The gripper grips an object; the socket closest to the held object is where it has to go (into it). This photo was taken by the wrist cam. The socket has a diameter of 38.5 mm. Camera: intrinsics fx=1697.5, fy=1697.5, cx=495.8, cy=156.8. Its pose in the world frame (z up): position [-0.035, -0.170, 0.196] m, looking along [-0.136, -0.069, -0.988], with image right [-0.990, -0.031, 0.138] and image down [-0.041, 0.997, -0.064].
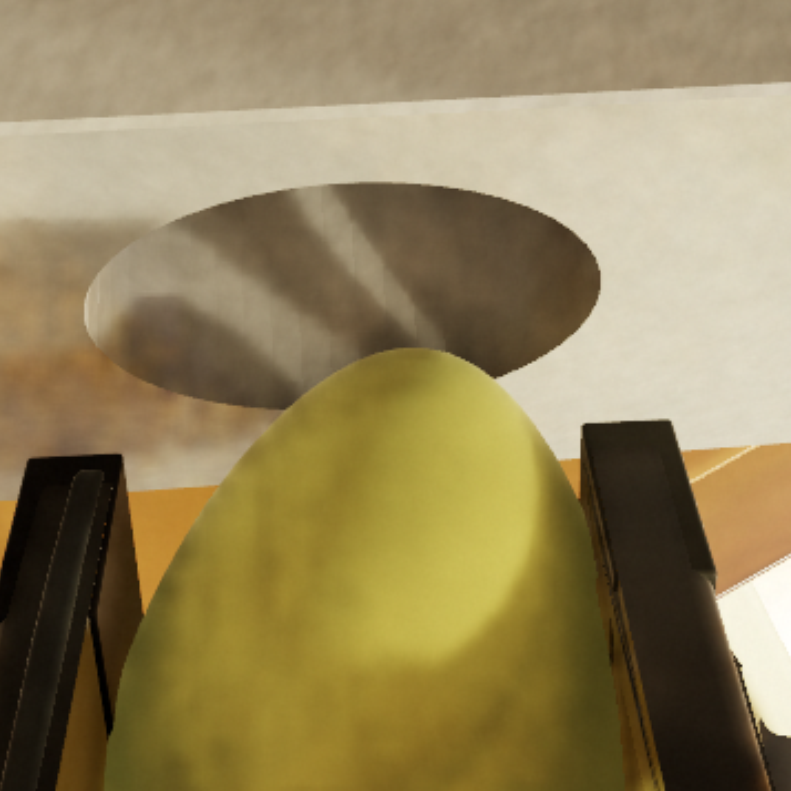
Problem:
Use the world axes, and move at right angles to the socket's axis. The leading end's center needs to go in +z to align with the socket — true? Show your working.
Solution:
Move right ≈ -5.8 mm, along [-0.99, -0.11, 0.07]
Move away from the camera ≈ -9.1 mm, along [-0.11, 0.45, -0.89]
z: -5.8 × 0.07 + -9.1 × -0.89 = 7.7 mm
Answer: Yes
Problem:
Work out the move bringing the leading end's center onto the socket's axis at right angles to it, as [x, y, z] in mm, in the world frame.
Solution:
[6.8, -3.4, 7.7]
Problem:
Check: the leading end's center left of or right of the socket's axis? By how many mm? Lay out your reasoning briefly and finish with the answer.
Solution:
Leading end at (425, 359), socket at (347, 310)
Gap along the axis ≈ 0.5 mm
Pushed straight in, it lands at (425, 353)
Its miss has a component of 74.7 px right
Scale that way ≈ 12.92 px/mm
Offset = 74.7 / 12.92 = 5.8 mm
Answer: Right, 5.8 mm
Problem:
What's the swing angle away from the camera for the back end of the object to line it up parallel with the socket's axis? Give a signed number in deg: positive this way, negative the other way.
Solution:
3
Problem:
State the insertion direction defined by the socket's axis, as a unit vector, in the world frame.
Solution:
[0.07, -0.89, -0.46]
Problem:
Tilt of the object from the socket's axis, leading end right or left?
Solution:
Right
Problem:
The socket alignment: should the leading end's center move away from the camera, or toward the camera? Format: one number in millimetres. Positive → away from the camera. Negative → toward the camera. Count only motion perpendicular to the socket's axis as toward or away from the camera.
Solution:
-9.1
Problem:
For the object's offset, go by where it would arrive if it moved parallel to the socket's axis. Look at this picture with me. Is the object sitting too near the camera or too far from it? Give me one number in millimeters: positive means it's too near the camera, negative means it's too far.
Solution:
-9.1 mm
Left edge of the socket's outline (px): (87, 332)
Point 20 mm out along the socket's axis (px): (363, 571)
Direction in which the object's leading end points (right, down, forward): [0.09, -0.82, 0.56]
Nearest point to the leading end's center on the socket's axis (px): (347, 316)
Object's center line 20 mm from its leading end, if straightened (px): (447, 607)
